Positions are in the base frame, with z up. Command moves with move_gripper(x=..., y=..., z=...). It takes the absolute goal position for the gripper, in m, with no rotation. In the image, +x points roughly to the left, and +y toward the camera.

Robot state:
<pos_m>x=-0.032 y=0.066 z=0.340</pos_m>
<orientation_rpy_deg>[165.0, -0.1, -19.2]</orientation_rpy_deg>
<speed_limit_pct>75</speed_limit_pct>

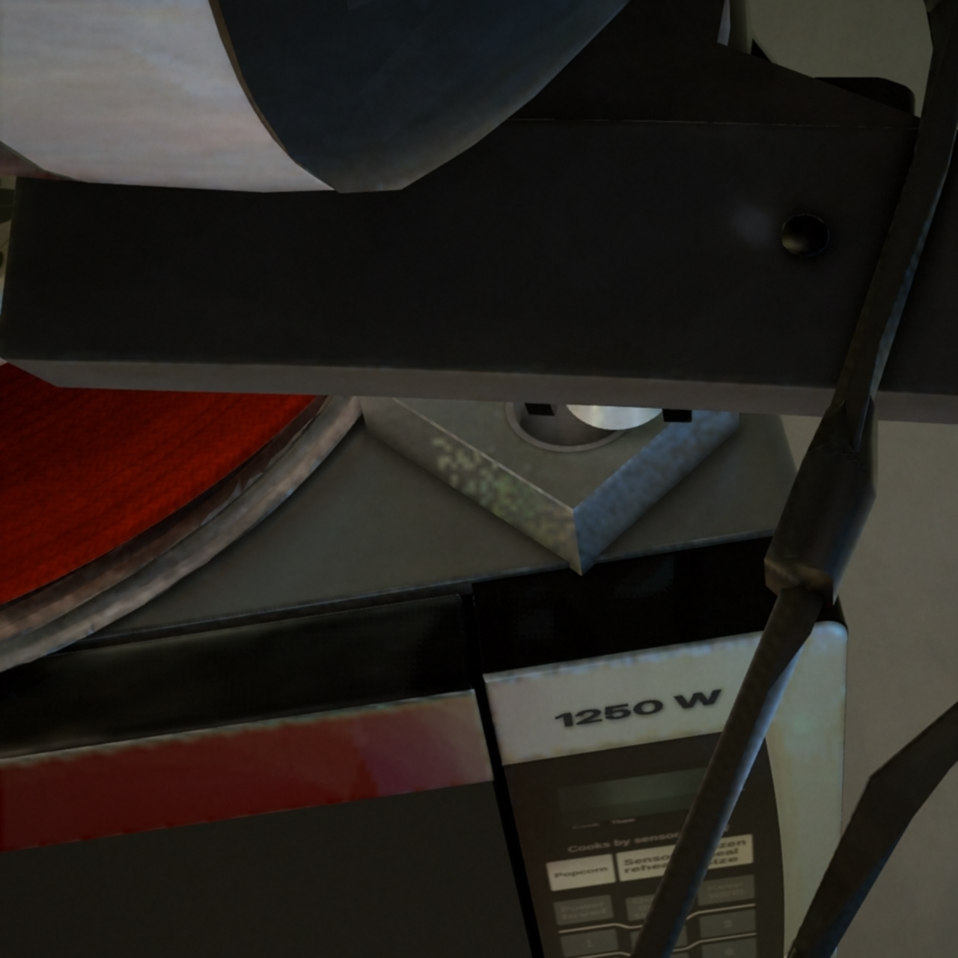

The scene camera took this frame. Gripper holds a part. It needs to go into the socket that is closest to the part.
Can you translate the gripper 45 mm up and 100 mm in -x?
move_gripper(x=-0.132, y=0.066, z=0.385)

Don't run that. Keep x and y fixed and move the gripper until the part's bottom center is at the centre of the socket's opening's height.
move_gripper(x=-0.032, y=0.066, z=0.331)

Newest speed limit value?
75%
